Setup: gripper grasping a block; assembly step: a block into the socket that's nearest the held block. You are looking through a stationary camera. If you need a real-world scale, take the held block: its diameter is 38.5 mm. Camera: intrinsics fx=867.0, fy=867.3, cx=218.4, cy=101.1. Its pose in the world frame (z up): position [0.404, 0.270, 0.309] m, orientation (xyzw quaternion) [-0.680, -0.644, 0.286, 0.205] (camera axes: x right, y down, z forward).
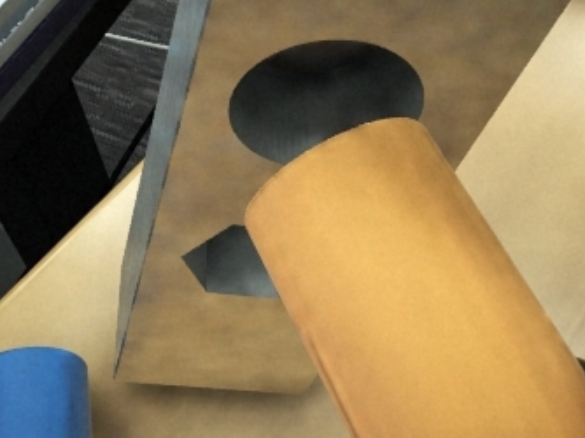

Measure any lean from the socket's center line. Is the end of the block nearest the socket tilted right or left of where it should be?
left
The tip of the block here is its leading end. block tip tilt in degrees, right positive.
-22
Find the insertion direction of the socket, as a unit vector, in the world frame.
[-1.00, 0.00, 0.00]
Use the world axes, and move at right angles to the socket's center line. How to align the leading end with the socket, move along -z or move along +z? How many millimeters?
0.2 mm -z
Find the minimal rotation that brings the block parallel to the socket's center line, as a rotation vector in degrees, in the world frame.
[0, -12, -22]
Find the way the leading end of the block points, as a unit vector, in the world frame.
[-0.90, -0.38, 0.20]
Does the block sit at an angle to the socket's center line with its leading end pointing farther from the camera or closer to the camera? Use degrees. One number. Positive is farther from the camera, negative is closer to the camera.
-14
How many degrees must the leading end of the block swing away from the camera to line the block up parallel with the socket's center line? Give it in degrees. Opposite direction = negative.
14
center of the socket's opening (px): (325, 109)
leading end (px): (335, 178)
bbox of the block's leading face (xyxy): [243, 115, 424, 233]
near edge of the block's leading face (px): (339, 132)
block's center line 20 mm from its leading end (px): (388, 272)
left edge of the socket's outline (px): (228, 120)
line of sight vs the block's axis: 70 degrees
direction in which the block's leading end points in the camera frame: [-0.41, -0.78, 0.47]
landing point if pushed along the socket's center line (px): (326, 108)
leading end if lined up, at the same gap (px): (333, 179)
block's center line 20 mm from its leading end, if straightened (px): (346, 273)
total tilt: 25 degrees
